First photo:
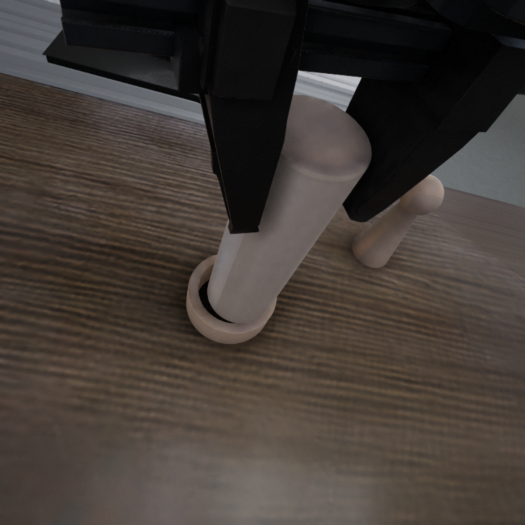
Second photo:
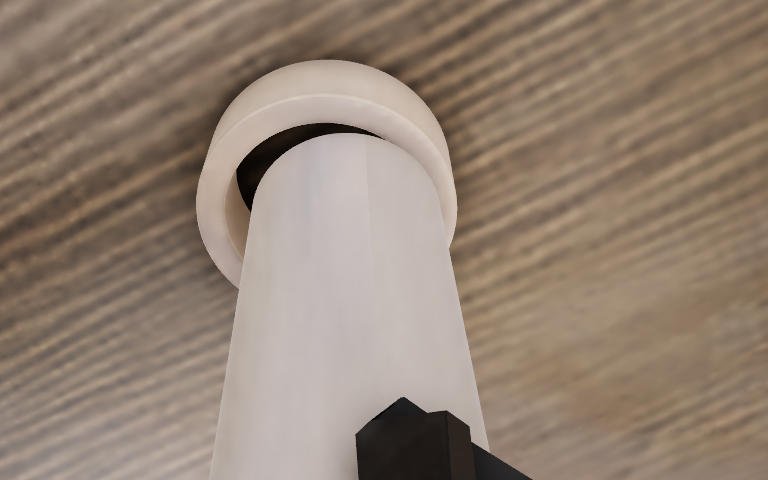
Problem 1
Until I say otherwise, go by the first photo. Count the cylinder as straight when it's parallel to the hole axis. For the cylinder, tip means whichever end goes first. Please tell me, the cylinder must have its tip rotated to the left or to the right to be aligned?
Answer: To the right.

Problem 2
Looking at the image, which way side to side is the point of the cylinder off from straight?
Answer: Left

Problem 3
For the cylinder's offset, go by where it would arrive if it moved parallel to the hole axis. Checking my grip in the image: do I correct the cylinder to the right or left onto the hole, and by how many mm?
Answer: Left, 2.9 mm

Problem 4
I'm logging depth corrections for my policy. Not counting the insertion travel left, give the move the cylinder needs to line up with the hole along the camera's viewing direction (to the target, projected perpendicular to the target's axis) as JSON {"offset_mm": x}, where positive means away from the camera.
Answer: {"offset_mm": 0.8}

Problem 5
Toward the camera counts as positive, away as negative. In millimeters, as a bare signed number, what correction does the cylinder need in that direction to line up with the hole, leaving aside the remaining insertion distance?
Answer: -0.8
